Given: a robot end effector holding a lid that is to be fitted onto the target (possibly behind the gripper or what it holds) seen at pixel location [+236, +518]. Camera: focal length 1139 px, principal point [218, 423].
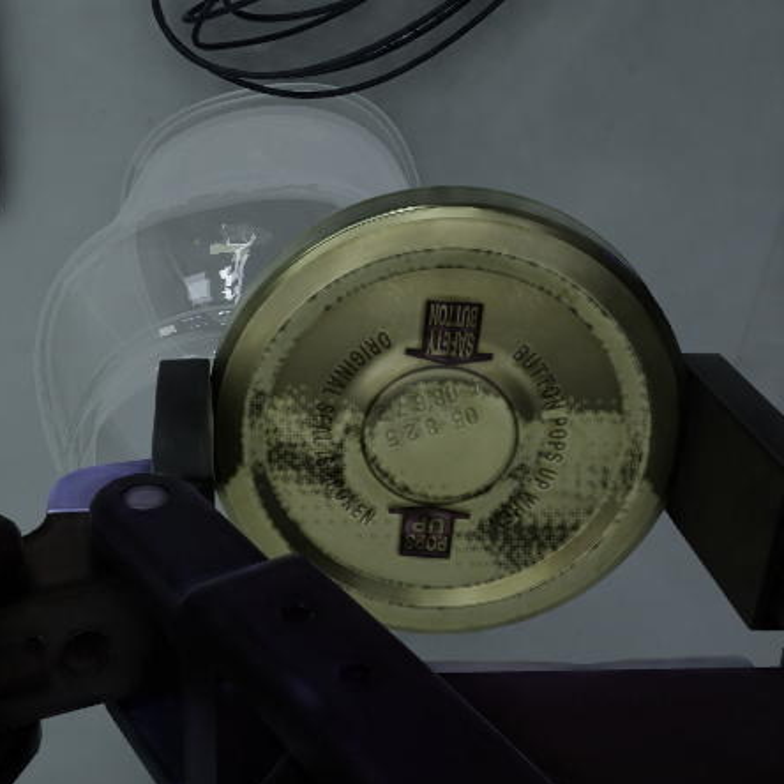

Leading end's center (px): [436, 411]
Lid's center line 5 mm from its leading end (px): [439, 426]
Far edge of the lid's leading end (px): [430, 603]
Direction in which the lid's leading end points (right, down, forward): [0.10, -0.42, 0.90]
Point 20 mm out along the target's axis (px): [226, 587]
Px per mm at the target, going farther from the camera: 5.4
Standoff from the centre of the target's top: 6.4 mm
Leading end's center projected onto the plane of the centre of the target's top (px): [432, 393]
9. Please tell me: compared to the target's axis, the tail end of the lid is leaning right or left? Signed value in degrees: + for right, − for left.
-1.1
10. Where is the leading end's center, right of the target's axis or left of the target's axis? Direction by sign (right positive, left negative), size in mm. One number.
+30.7
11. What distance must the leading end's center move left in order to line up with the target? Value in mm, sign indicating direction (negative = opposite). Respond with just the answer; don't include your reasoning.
+30.7
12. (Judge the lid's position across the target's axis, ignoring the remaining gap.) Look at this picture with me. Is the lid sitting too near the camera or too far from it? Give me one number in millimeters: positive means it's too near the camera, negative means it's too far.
+21.7 mm
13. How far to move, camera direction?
21.7 mm away from the camera.
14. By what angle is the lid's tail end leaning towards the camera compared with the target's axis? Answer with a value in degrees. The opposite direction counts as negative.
+0.7
